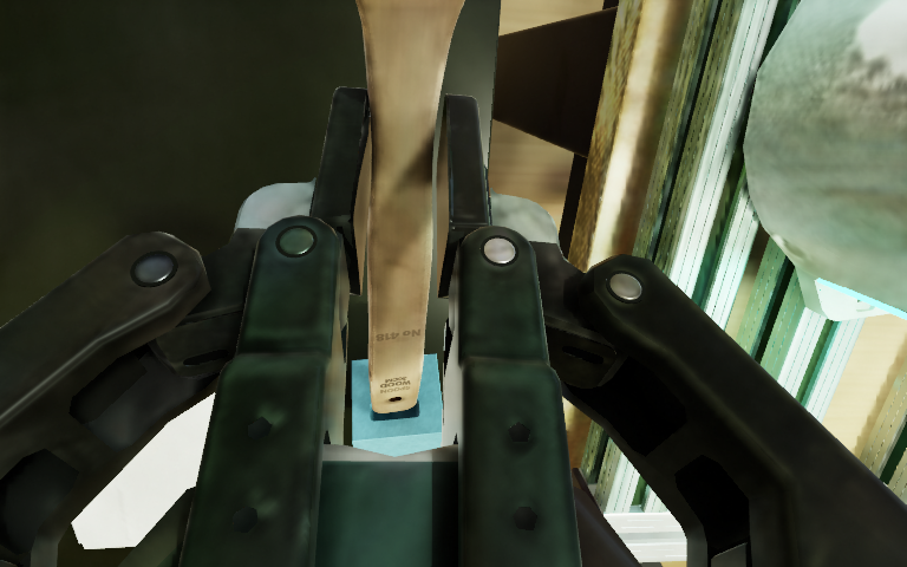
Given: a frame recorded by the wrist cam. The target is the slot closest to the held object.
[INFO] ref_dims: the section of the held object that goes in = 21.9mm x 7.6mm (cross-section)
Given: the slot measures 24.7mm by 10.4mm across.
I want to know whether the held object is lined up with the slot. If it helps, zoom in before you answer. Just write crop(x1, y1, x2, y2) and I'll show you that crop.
crop(280, 290, 450, 460)
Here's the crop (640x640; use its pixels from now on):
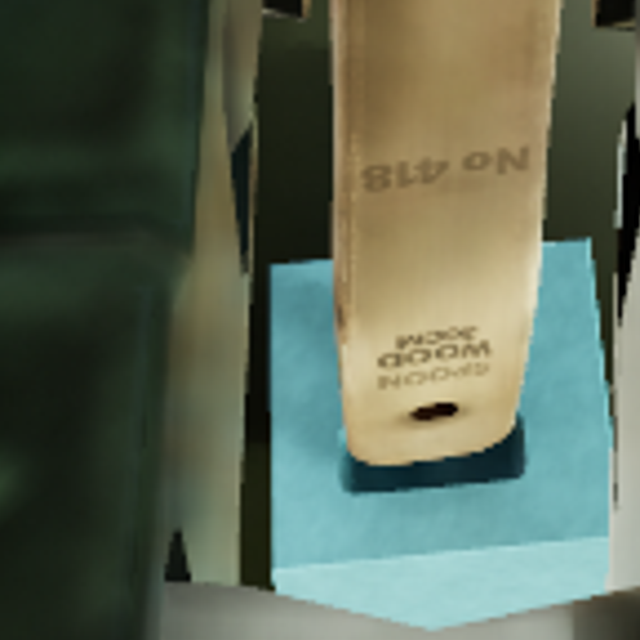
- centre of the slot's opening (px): (432, 451)
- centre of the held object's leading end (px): (427, 436)
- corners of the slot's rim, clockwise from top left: (337, 423), (522, 407), (528, 479), (339, 497)
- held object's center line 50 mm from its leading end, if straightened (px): (409, 242)
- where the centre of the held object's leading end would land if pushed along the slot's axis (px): (429, 449)
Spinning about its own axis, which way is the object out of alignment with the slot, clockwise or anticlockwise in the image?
It's out anticlockwise.
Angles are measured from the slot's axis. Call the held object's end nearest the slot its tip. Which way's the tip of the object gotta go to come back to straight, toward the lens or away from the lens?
Toward
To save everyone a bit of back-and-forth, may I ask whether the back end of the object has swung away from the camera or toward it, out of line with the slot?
Toward
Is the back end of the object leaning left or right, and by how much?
Right, 2.3°
